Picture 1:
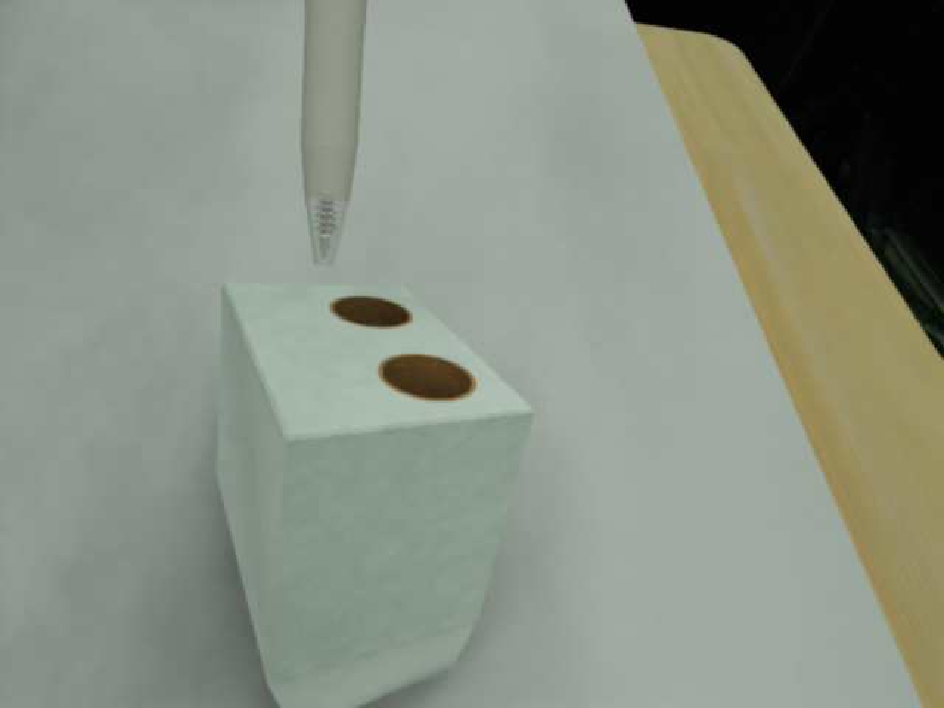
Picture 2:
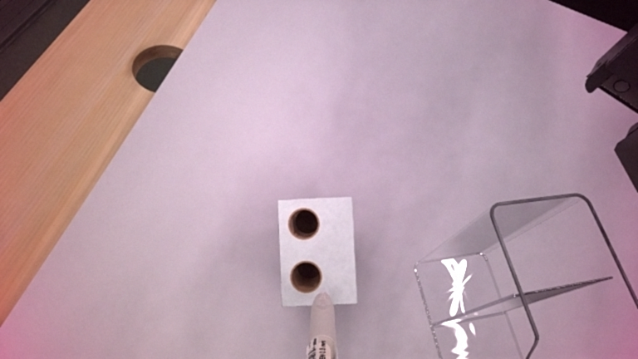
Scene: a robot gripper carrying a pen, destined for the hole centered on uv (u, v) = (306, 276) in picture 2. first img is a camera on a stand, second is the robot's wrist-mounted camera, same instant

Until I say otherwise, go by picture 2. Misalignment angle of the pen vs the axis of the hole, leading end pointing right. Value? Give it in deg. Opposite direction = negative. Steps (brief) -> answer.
Leading end at (323, 291)
50 mm back along its center line: (322, 341)
If it were straight, that would be at (321, 317)
The difference has a component of 0.9 px right
At about 2.76 px/mm, that's 0.9 / 2.76 = 0.3 mm
Its tail end leans asin(0.3 / 50) = 0° that way
Answer: 0
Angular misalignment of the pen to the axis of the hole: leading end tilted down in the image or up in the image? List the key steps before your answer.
Leading end at (323, 291)
50 mm back along its center line: (322, 341)
If it were straight, that would be at (321, 317)
The difference has a component of 24.4 px down in the image
At about 2.82 px/mm, that's 24.4 / 2.82 = 8.7 mm
Its tail end leans asin(8.7 / 50) = 10° that way, so its leading end points up in the image
Answer: up
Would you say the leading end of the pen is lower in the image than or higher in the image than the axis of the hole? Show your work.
Leading end at (323, 291), hole at (306, 276)
Gap along the axis ≈ 6.8 mm
Pushed straight in, it lands at (323, 288)
Its miss has a component of 11.8 px down in the image
Scale that way ≈ 2.07 px/mm
Offset = 11.8 / 2.07 = 5.7 mm
Answer: lower
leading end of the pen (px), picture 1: (324, 265)
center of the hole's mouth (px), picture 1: (371, 311)
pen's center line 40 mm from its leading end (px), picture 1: (334, 29)
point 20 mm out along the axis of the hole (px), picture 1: (385, 207)
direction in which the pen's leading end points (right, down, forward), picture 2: [0.01, -0.11, 0.99]
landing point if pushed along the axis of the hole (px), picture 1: (320, 299)
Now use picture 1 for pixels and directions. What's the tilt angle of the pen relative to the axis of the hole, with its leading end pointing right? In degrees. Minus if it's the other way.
+3
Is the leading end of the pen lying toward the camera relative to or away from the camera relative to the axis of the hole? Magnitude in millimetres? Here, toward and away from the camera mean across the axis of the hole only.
away, 2.9 mm
